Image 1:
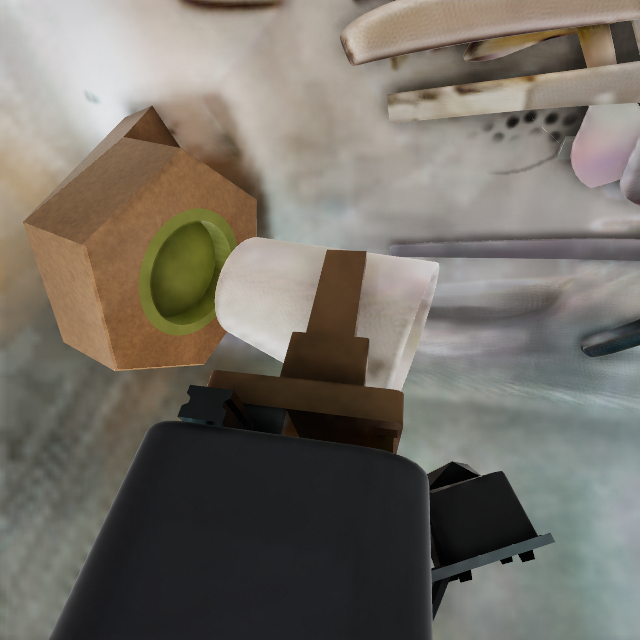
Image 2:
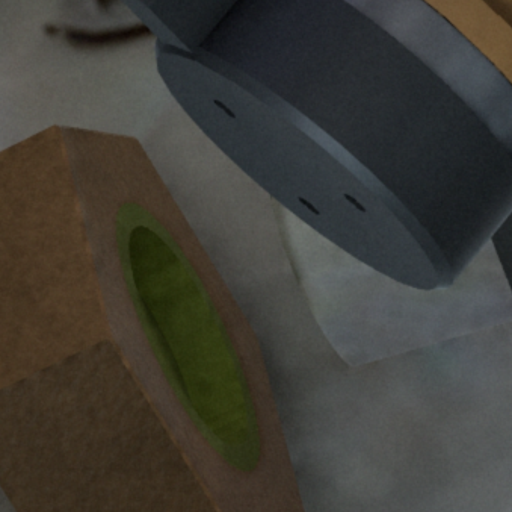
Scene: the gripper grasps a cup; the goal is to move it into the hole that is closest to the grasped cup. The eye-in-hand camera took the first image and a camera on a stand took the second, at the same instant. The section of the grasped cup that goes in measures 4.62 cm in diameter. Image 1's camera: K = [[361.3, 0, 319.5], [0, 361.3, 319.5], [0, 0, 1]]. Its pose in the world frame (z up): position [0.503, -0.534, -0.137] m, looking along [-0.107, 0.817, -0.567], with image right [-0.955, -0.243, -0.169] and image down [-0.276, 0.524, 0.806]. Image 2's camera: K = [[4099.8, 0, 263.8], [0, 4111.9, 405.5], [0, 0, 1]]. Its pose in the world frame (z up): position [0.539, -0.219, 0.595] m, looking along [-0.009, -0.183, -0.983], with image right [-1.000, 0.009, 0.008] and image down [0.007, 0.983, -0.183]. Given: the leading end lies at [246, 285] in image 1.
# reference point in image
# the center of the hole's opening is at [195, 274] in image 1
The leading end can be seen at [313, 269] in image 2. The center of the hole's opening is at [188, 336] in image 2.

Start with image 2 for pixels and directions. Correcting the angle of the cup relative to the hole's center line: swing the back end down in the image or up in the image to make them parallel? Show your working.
Leading end at [313, 269]
10 mm back along its center line: [357, 251]
If it were straight, that would be at [356, 249]
The difference has a component of 2.0 px down in the image
At about 4.85 px/mm, that's 2.0 / 4.85 = 0.4 mm
Its back end leans asin(0.4 / 10) = 2° that way, so its leading end points up in the image
Answer: up
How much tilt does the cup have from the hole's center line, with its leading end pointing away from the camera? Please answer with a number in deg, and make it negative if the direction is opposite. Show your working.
Leading end at [313, 269]
10 mm back along its center line: [357, 251]
If it were straight, that would be at [356, 249]
The difference has a component of 0.3 px away from the camera
At about 1.02 px/mm, that's 0.3 / 1.02 = 0.3 mm
Its back end leans asin(0.3 / 10) = 2° that way, so its leading end points toward the camera
Answer: -2
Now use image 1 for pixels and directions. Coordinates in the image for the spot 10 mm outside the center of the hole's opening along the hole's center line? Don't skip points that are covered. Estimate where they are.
[211, 280]
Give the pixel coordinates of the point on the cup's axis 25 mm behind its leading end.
[295, 302]
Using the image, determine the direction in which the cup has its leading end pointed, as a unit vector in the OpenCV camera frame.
[-0.89, -0.31, 0.33]
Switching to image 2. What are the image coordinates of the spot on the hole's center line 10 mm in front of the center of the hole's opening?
[230, 316]
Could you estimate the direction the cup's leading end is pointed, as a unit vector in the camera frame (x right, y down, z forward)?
[-0.90, 0.38, 0.21]
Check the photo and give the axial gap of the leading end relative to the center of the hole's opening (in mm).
29.5
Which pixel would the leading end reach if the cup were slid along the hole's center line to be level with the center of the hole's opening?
[189, 329]
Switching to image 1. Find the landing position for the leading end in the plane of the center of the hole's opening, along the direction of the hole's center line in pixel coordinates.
[197, 268]
